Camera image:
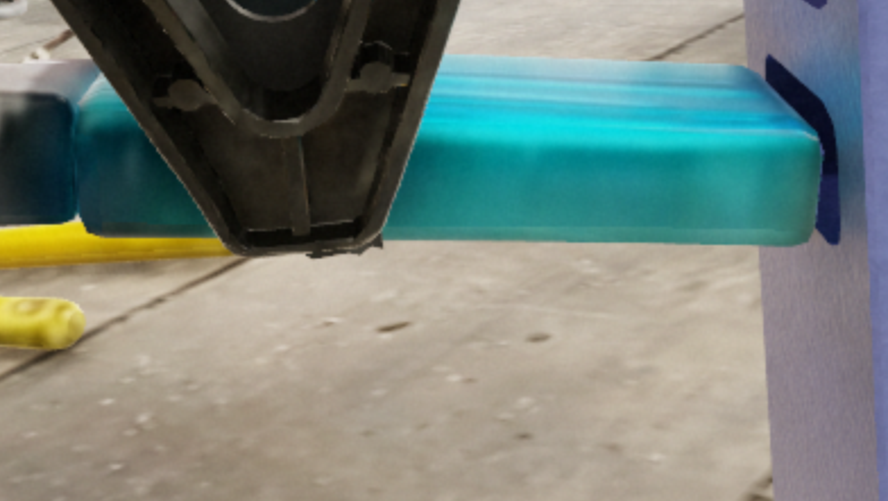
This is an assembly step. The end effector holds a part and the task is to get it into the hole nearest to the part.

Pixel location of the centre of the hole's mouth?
[799, 145]

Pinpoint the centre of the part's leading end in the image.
[792, 153]

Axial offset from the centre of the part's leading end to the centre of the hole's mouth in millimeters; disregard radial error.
1.1 mm

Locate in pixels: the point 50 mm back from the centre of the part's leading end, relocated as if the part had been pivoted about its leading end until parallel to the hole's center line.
[270, 203]

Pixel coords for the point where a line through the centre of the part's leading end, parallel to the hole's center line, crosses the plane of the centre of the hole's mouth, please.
[804, 152]

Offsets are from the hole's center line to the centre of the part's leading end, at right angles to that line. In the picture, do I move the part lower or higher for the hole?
Move it higher in the picture.

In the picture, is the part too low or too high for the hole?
It's too low in the picture.

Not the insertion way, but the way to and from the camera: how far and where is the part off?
1.5 mm too close to the camera

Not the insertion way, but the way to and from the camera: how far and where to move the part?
1.5 mm farther from the camera

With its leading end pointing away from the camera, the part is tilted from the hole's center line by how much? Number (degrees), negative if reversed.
6

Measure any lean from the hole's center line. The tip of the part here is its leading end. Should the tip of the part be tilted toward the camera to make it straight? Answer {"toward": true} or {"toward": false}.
{"toward": true}

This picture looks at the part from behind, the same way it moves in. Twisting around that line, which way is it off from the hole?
Clockwise.

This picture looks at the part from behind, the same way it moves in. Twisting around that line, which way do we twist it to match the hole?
Counterclockwise.

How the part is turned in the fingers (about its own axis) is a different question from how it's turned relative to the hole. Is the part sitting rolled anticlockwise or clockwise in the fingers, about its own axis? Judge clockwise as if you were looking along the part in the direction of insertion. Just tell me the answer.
Anticlockwise
